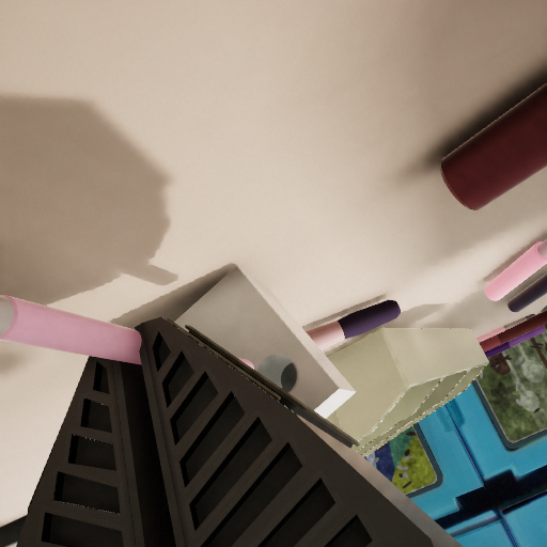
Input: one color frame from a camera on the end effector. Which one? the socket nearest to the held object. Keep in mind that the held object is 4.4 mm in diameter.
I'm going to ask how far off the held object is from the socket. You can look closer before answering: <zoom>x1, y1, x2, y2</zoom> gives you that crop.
<zoom>180, 320, 310, 450</zoom>
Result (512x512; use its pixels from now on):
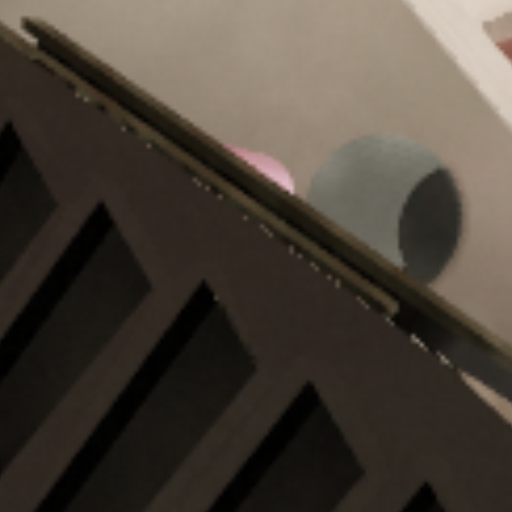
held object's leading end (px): [258, 200]
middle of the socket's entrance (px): [382, 216]
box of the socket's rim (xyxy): [303, 133, 462, 300]
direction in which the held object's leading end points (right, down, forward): [0.34, 0.24, 0.91]
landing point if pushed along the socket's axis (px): [292, 206]
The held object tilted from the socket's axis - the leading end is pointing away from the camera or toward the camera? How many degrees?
Hard to tell from this view: somewhere between 13° toward and 33° away. A closer look or another angle would help.
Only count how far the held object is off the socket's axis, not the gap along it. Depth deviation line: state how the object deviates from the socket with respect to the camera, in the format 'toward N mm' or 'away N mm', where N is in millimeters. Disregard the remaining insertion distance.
away 4.8 mm
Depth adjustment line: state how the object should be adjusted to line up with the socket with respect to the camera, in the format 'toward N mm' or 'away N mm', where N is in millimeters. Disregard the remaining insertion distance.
toward 4.8 mm
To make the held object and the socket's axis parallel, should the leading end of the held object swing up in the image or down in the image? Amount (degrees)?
Hard to tell from this view: probably between 29° up and 17° down. A closer look or another angle would help.
